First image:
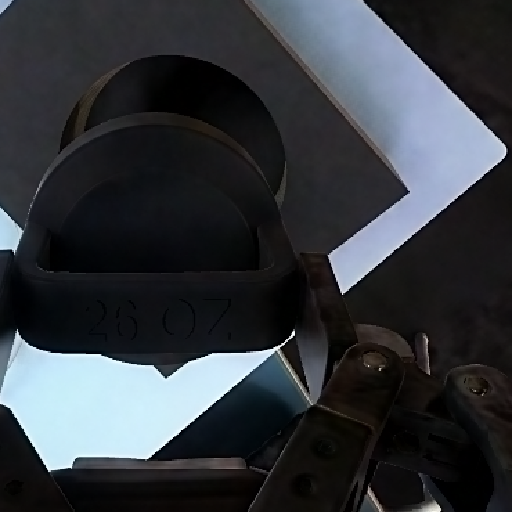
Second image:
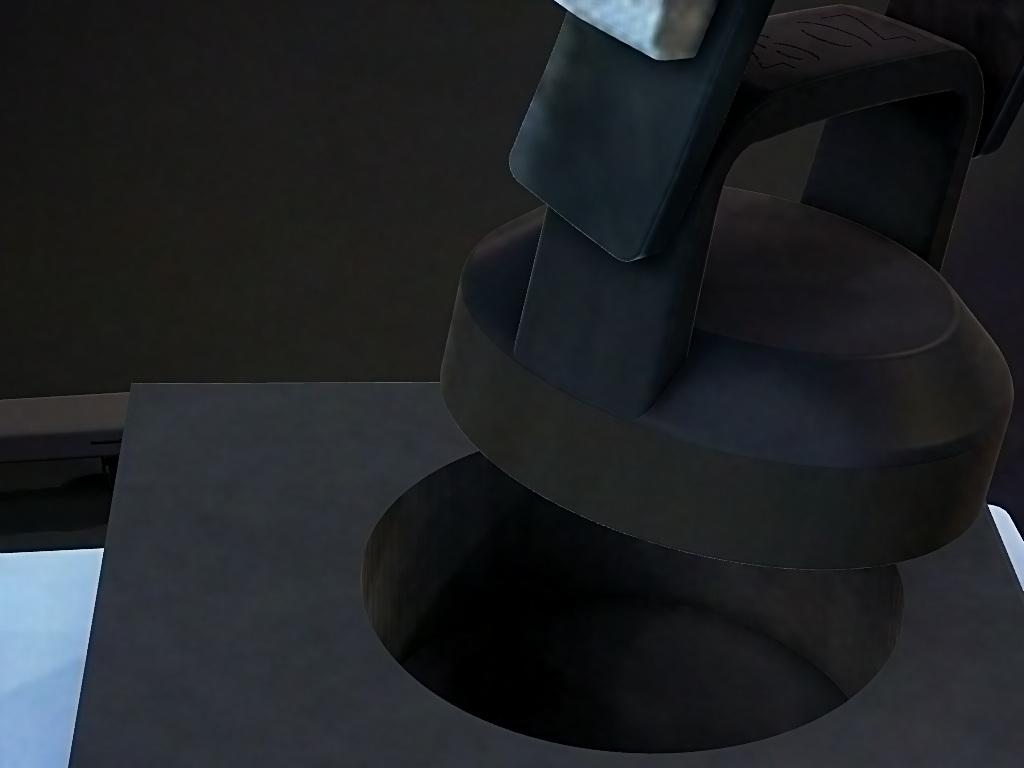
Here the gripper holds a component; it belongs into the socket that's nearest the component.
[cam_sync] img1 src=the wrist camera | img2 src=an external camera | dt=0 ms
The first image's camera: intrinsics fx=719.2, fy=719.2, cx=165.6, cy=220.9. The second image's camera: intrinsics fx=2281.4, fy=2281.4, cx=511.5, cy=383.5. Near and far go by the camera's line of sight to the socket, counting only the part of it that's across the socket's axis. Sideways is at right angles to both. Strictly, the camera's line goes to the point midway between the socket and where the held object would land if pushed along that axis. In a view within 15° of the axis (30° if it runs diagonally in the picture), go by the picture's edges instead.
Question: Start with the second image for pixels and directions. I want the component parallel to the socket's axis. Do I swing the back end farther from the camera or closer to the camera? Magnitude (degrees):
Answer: closer, 7°

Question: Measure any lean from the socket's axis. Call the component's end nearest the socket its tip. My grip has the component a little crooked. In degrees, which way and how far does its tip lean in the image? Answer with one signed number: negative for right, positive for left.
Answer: 8°

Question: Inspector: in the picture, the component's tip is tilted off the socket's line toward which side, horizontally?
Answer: Left

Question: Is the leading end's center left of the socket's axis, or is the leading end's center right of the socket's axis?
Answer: right

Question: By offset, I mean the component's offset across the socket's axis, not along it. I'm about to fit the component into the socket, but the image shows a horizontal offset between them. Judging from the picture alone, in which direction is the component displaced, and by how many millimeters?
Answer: Right, 9.7 mm.

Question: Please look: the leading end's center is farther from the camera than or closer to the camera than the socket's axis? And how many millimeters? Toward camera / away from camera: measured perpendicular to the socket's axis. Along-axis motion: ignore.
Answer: closer, 6.7 mm

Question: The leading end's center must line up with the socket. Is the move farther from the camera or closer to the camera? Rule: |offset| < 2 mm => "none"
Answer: farther
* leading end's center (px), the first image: (154, 233)
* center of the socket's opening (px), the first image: (169, 173)
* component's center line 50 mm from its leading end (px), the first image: (155, 308)
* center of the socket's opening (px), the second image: (631, 575)
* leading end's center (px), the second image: (712, 425)
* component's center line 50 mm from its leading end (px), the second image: (797, 81)
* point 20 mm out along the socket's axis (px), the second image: (639, 462)
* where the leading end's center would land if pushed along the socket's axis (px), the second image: (695, 608)
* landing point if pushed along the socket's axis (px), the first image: (169, 205)
